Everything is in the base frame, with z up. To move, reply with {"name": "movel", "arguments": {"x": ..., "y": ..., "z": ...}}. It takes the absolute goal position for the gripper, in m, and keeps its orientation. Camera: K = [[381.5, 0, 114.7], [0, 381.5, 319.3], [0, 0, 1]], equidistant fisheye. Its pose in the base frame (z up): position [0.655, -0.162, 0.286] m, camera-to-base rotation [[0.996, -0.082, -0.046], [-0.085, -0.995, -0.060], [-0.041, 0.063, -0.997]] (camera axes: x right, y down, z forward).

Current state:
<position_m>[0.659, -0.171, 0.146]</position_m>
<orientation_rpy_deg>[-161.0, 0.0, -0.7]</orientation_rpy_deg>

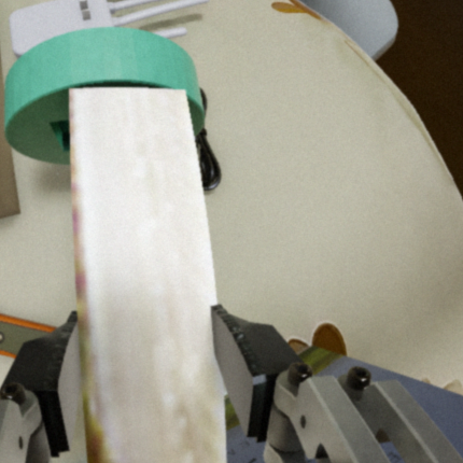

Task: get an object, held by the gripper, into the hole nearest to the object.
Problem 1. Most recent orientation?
[-161.0, 0.0, -0.7]
